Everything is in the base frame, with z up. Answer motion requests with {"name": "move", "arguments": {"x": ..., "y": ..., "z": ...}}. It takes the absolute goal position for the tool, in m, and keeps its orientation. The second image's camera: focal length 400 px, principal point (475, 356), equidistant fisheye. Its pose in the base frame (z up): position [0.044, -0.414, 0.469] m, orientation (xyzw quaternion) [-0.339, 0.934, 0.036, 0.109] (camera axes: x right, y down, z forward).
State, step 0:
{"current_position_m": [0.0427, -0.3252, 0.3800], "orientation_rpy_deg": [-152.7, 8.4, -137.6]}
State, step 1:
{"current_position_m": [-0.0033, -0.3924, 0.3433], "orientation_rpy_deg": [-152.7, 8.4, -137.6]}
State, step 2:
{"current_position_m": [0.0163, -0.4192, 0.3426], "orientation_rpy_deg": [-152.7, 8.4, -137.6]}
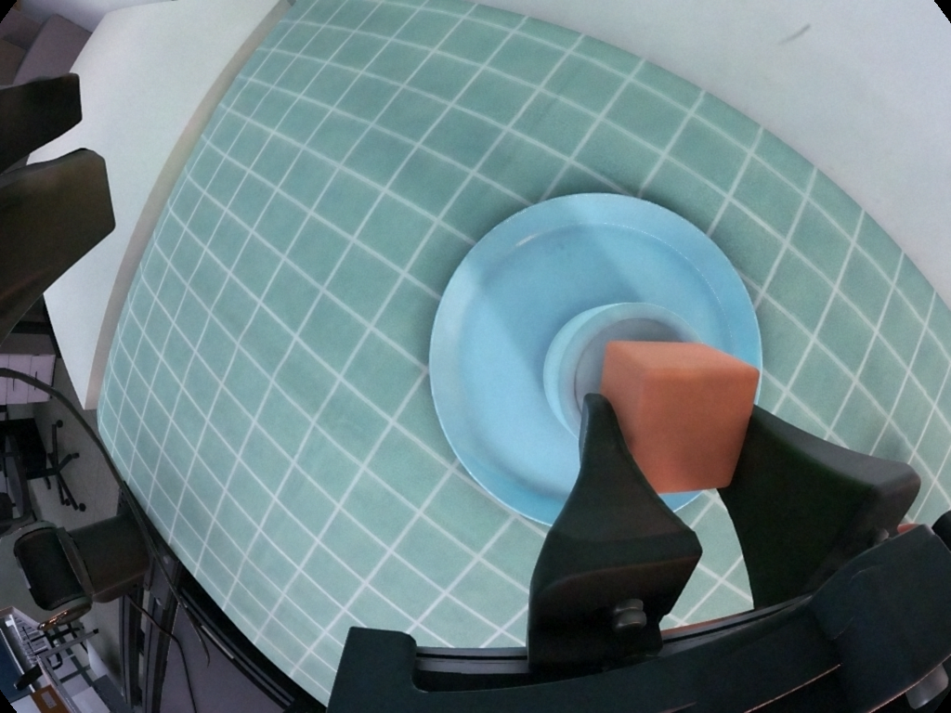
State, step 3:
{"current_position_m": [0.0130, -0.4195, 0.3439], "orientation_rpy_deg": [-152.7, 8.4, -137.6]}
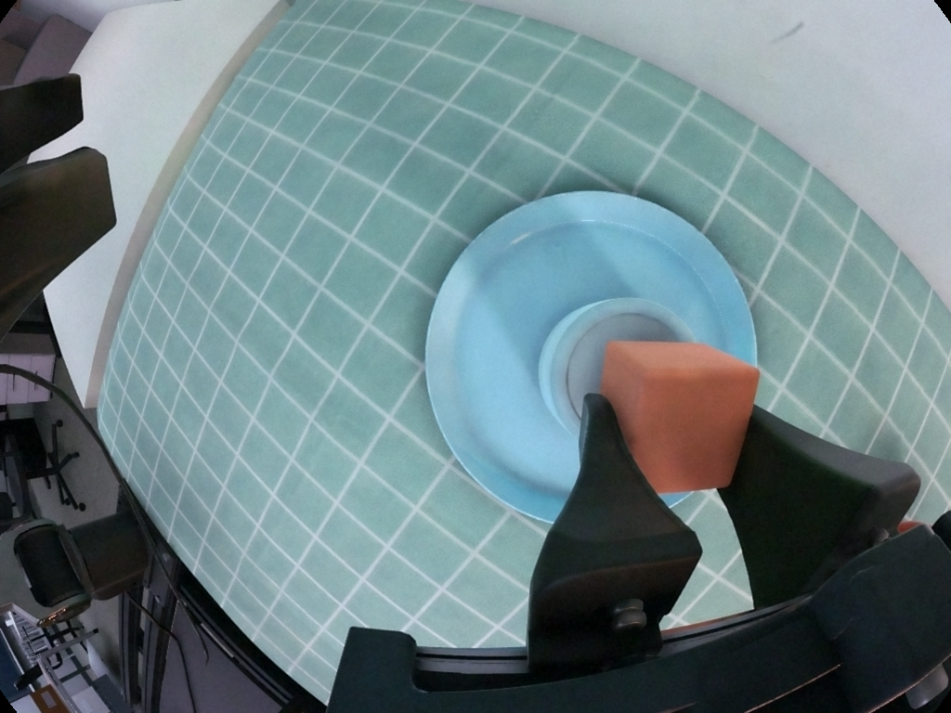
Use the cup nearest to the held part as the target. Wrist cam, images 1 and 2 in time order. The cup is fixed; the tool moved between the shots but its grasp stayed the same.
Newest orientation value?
[-152.7, 8.4, -137.6]

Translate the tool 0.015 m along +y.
{"name": "move", "arguments": {"x": 0.0130, "y": -0.4045, "z": 0.3439}}

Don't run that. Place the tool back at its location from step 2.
{"name": "move", "arguments": {"x": 0.0163, "y": -0.4192, "z": 0.3426}}
